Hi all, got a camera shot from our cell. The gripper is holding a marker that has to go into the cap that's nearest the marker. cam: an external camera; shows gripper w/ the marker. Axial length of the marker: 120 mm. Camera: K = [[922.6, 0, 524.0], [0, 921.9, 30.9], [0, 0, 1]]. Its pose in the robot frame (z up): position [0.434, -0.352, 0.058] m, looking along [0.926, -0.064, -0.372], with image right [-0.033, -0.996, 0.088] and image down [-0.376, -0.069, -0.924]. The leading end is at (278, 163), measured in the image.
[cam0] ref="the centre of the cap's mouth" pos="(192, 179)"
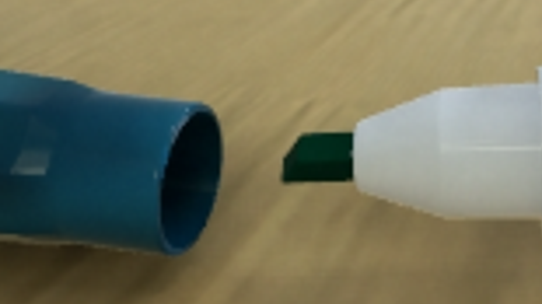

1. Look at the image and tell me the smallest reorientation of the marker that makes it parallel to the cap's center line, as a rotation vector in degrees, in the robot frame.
[5, -1, -8]
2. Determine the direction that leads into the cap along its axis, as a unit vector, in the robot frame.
[0.14, 0.99, -0.01]
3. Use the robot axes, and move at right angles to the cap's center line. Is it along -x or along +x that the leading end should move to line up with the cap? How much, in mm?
-x, 0.3 mm
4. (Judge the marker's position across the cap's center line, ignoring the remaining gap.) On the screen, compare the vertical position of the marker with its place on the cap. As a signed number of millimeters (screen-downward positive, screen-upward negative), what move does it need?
+2.4 mm
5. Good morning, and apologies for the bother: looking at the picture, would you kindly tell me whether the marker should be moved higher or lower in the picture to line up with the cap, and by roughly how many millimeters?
Lower, by 2.4 mm
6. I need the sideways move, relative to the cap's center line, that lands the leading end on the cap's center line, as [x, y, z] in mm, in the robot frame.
[-0.3, 0.0, -2.6]
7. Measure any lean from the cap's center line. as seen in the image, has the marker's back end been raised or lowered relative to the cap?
it's been raised.
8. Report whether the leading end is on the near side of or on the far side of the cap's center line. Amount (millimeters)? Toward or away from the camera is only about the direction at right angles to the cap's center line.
Near side, 1.1 mm
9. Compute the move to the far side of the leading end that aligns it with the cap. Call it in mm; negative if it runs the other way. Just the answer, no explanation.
1.1
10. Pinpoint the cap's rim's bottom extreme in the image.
(179, 248)
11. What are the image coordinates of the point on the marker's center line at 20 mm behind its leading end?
(491, 155)
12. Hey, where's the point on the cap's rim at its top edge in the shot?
(205, 111)
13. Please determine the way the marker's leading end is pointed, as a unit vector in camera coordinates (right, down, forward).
[-1.00, 0.03, -0.03]
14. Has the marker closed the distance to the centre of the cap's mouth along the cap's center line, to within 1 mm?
No
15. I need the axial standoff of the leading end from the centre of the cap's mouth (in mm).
8.4 mm
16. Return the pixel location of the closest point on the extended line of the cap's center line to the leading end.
(278, 189)
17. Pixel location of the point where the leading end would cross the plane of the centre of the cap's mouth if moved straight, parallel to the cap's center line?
(192, 153)
